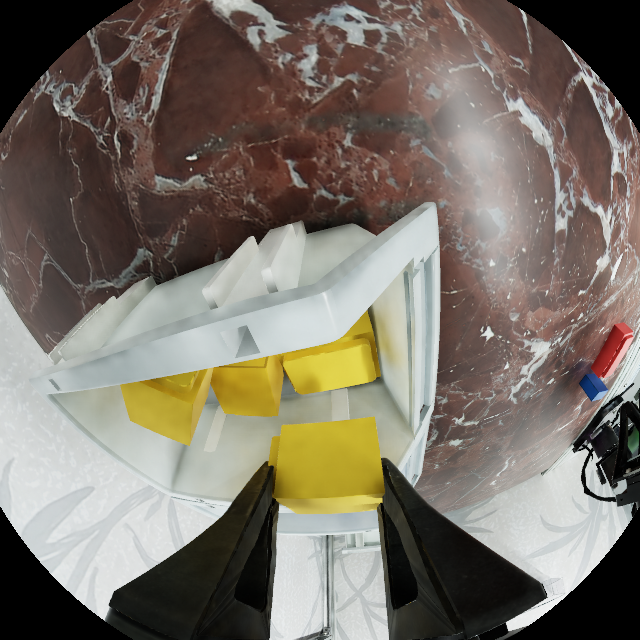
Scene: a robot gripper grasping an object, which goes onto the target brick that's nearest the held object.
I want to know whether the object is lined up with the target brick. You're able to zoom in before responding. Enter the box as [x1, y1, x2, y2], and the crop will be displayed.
[230, 300, 490, 560]
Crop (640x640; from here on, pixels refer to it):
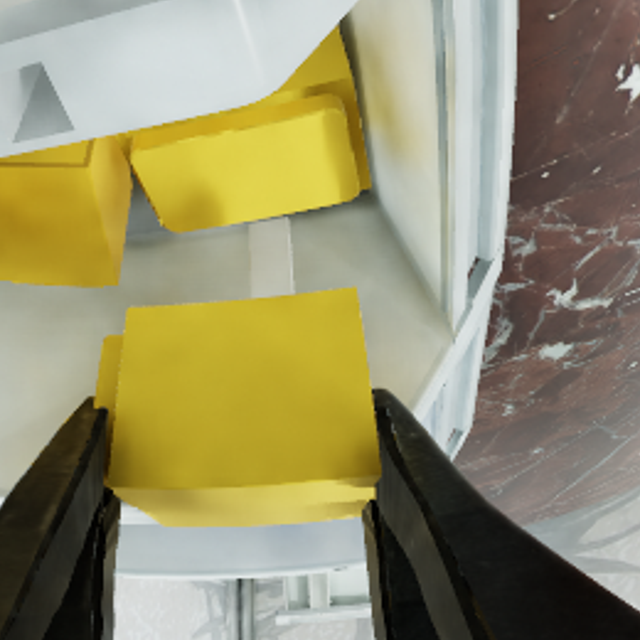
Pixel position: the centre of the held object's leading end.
(252, 341)
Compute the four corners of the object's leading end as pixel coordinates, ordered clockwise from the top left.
(126, 306), (356, 284), (358, 365), (171, 381)
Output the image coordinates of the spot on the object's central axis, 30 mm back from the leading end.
(256, 498)
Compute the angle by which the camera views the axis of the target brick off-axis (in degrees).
46°
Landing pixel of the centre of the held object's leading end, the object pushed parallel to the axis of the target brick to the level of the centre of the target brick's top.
(248, 220)
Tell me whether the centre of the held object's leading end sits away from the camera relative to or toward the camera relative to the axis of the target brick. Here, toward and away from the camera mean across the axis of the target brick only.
away
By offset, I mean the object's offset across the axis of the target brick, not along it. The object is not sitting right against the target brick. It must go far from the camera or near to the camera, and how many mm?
Near to the camera, by 13.0 mm.
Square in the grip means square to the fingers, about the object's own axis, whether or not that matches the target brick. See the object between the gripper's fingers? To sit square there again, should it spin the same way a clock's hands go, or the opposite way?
It should spin the same way as a clock's hands, by 8°.
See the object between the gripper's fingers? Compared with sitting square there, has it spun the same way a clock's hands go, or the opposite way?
It has spun the opposite way to a clock's hands, by 8°.
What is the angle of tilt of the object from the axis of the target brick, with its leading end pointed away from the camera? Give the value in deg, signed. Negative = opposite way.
-1
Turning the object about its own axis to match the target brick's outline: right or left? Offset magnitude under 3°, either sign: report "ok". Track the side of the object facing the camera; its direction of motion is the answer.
left
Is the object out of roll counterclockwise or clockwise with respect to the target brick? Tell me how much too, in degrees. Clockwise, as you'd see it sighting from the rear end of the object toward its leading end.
clockwise, 5°
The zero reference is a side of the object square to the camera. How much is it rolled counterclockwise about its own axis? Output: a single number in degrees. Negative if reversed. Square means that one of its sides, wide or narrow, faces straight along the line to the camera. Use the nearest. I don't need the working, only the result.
+7
